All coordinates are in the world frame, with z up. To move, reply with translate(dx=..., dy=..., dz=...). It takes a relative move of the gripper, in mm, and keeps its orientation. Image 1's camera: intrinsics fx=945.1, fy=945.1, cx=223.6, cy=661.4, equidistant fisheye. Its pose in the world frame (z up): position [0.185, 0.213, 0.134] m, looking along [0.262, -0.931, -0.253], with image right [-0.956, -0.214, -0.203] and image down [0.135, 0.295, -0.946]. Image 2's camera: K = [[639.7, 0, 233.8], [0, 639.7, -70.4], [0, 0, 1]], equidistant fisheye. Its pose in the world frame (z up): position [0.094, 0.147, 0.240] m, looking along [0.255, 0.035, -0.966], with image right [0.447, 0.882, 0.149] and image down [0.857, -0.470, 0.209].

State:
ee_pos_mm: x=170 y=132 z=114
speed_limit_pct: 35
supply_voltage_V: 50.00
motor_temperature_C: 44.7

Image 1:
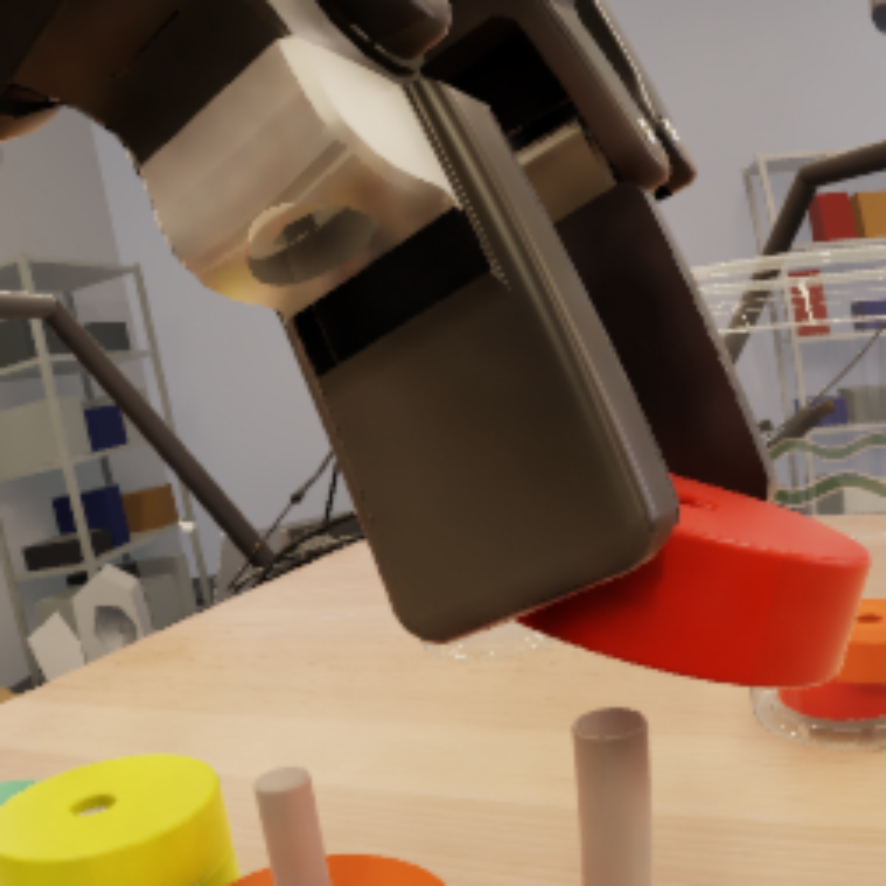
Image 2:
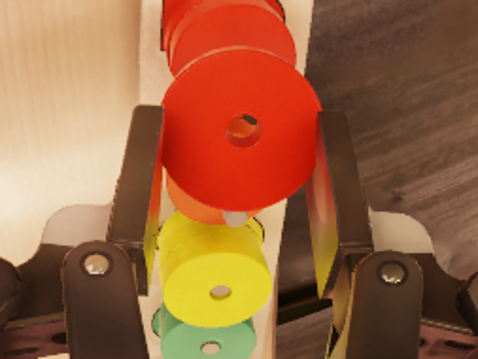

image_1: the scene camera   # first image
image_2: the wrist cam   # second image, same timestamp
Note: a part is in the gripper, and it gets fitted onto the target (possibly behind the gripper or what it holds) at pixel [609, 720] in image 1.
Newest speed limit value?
35%

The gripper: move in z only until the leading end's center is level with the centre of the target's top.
translate(dx=0, dy=0, dz=-8)
